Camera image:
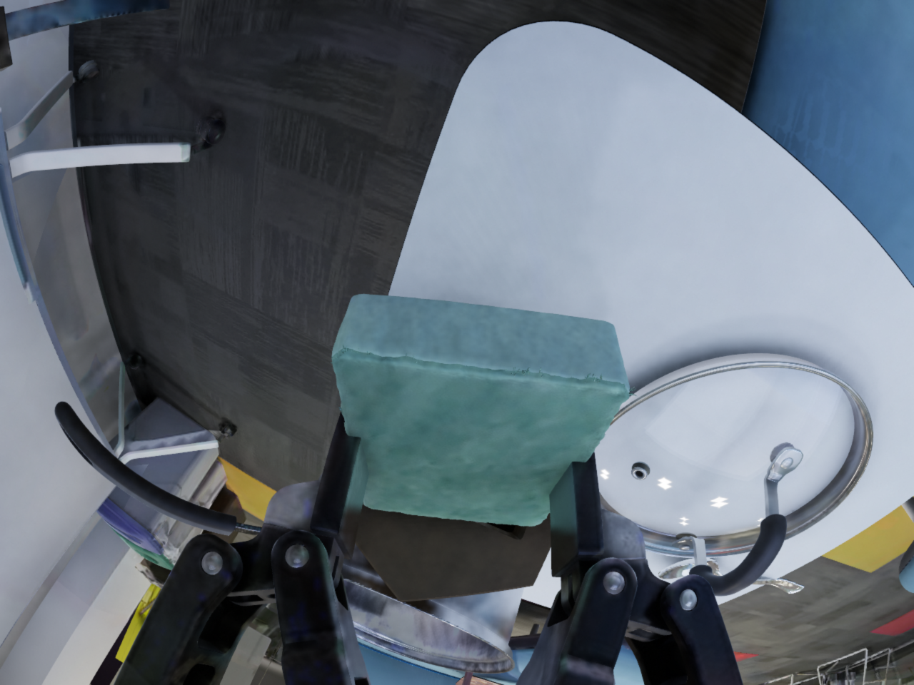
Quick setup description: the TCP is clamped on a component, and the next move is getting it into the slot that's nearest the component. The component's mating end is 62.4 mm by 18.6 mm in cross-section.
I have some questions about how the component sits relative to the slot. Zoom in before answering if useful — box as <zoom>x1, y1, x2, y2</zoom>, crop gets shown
<zoom>200, 195, 690, 685</zoom>
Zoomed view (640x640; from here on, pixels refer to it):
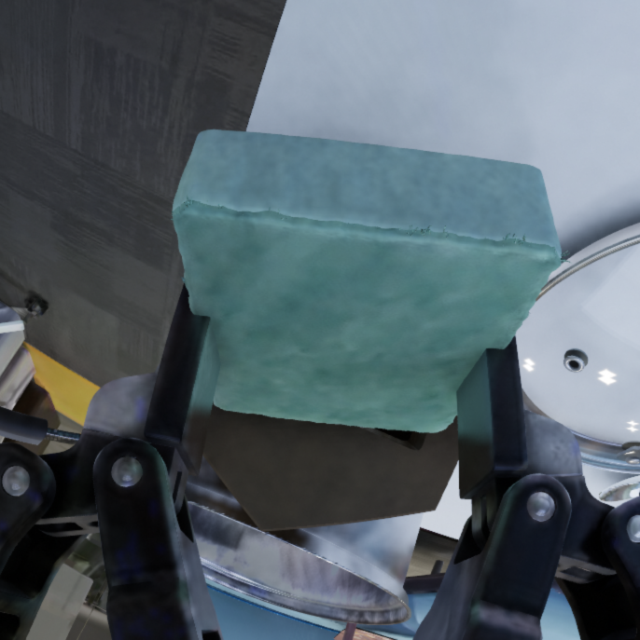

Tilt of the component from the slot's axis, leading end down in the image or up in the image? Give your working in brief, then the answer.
Leading end at (331, 397)
50 mm back along its center line: (352, 298)
If it were straight, that would be at (349, 421)
The difference has a component of 122.4 px up in the image
At about 5.24 px/mm, that's 122.4 / 5.24 = 23.4 mm
Its rear end leans asin(23.4 / 50) = 28° that way, so its leading end points down in the image
Answer: Down

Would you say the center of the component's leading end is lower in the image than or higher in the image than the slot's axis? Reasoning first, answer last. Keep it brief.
Leading end at (331, 397), slot at (334, 378)
Gap along the axis ≈ 10.9 mm
Pushed straight in, it lands at (329, 393)
Its miss has a component of 14.9 px down in the image
Scale that way ≈ 3.39 px/mm
Offset = 14.9 / 3.39 = 4.4 mm
Answer: Lower

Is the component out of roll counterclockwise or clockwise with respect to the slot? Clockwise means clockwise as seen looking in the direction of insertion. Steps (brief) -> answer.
Across its leading end, its midline runs from (226, 384) to (434, 404)
Matched to the slot, that would run from (237, 357) to (430, 434)
So it's rolled about 18° counterclockwise
Answer: Counterclockwise

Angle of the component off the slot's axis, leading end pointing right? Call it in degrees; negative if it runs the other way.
-1

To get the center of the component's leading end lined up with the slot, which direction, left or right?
Right

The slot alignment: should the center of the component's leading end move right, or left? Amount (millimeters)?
1.5 mm right
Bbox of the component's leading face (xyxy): [225, 357, 434, 433]
